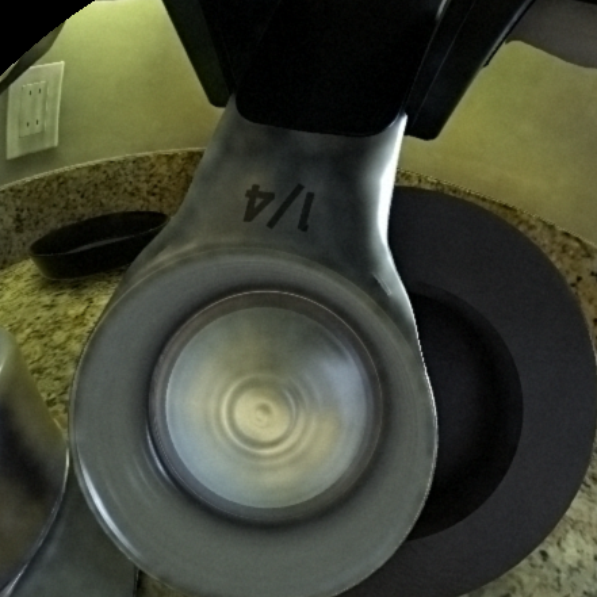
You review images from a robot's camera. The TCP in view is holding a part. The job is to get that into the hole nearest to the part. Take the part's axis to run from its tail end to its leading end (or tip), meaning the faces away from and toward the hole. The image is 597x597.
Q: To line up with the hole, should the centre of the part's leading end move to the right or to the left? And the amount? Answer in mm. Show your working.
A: Leading end at (262, 412), hole at (391, 419)
Gap along the axis ≈ 8.1 mm
Pushed straight in, it lands at (271, 406)
Its miss has a component of 120.0 px to the left
Scale that way ≈ 4.46 px/mm
Offset = 120.0 / 4.46 = 26.9 mm
Final answer: Right, 26.9 mm
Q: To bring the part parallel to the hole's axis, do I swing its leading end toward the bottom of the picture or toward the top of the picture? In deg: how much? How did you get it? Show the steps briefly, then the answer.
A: Leading end at (262, 412)
20 mm back along its center line: (242, 444)
If it were straight, that would be at (230, 436)
The difference has a component of 8.3 px toward the bottom of the picture
At about 6.22 px/mm, that's 8.3 / 6.22 = 1.3 mm
Its tail end leans asin(1.3 / 20) = 4° that way, so its leading end points toward the top of the picture
Final answer: Down, 4°
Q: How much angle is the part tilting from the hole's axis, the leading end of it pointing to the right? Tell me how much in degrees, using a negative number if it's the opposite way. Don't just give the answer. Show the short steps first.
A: Leading end at (262, 412)
20 mm back along its center line: (242, 444)
If it were straight, that would be at (230, 436)
The difference has a component of 10.2 px to the right
At about 5.86 px/mm, that's 10.2 / 5.86 = 1.7 mm
Its tail end leans asin(1.7 / 20) = 5° that way, so its leading end points to the left
Final answer: -5
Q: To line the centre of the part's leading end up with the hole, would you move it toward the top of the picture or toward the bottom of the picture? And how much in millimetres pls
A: Down, 3.8 mm
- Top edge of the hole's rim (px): (391, 278)
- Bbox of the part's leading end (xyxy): [145, 281, 392, 526]
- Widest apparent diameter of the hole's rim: 269 px
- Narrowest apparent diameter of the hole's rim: 261 px
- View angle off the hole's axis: 12°
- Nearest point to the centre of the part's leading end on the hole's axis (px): (393, 426)
